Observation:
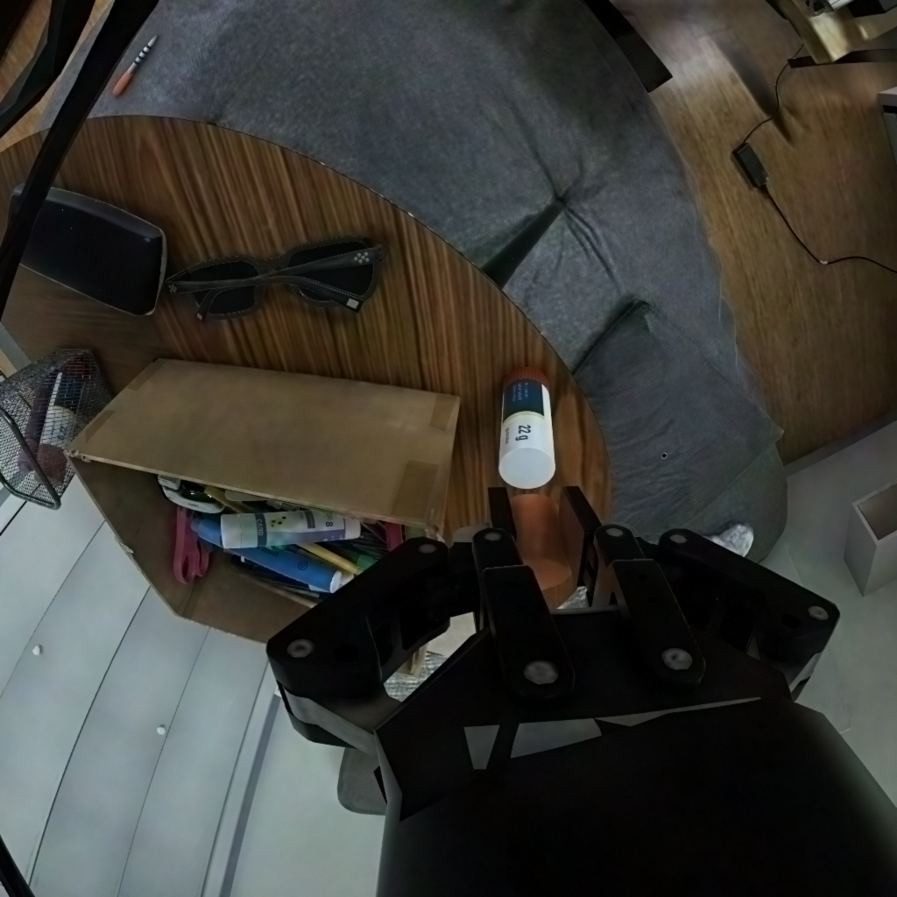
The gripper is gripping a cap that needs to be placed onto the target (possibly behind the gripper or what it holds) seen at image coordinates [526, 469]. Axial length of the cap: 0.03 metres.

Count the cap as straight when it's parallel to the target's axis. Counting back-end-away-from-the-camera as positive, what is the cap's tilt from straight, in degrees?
3 degrees
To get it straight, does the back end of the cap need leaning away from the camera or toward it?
Toward the camera
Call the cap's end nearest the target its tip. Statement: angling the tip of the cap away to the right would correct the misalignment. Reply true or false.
true
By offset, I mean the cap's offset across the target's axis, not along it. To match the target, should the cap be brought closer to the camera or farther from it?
Farther
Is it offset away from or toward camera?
Toward
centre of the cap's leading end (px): (526, 515)
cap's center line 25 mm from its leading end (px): (532, 566)
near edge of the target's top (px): (526, 447)
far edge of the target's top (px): (526, 489)
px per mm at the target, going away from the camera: 1.6
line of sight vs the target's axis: 43°
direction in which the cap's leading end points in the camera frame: [0.01, -0.68, 0.73]
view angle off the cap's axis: 52°
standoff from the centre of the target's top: 3.30 cm
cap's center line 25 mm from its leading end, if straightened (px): (525, 564)
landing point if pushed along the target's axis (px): (526, 462)
